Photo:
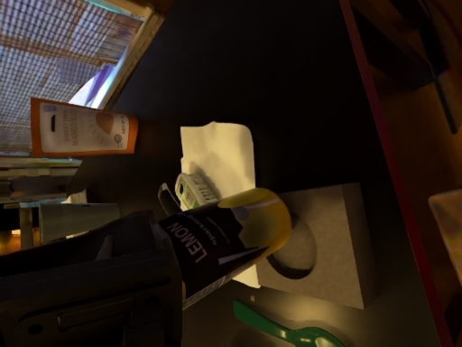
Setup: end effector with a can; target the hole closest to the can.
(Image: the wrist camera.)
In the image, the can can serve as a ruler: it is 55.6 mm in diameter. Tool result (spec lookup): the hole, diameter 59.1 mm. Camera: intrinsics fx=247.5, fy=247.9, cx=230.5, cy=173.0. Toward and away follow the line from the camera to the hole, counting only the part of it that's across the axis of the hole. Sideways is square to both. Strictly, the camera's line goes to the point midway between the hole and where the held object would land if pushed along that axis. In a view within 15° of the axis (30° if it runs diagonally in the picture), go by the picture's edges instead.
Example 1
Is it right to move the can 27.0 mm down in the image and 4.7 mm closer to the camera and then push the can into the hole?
Not yet. Tilt the can's rear end 9° up in the image, pivoting on its leading end. Then make that move, and push it straight in.
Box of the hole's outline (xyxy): [261, 209, 316, 279]
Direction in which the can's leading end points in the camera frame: [0.72, -0.18, 0.67]
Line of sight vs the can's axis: 43°
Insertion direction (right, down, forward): [0.76, -0.03, 0.64]
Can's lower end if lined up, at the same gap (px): [282, 245]
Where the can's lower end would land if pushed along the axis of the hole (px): [272, 215]
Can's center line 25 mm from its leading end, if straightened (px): [249, 219]
